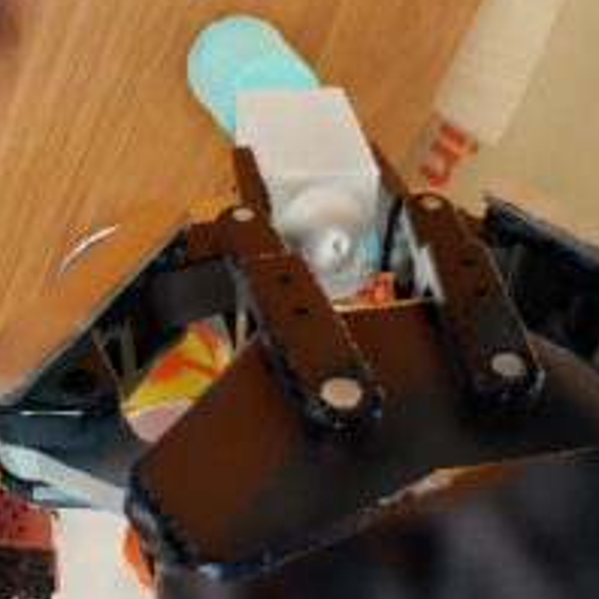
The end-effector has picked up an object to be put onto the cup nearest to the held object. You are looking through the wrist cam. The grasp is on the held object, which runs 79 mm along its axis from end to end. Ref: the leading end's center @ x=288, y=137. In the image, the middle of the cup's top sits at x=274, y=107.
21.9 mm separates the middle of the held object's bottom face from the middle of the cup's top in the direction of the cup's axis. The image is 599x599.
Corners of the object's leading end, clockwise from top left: x=235, y=88, x=342, y=85, x=336, y=182, x=236, y=186
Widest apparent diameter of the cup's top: 104 px
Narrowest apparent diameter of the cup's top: 94 px
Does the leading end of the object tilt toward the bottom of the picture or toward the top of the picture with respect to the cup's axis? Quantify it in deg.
3° up
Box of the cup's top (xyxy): [223, 56, 323, 156]
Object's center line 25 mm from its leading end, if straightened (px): x=311, y=165
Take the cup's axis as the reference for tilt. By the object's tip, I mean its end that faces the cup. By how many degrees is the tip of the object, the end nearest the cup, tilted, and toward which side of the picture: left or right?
7° to the right
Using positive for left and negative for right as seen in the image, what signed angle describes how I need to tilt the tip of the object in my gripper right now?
7°
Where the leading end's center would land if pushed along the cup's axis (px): x=272, y=117
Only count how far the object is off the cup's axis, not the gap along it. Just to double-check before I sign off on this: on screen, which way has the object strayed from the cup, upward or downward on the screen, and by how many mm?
Downward, 3.7 mm
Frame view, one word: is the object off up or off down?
down
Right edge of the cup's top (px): x=323, y=106
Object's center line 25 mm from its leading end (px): x=300, y=169
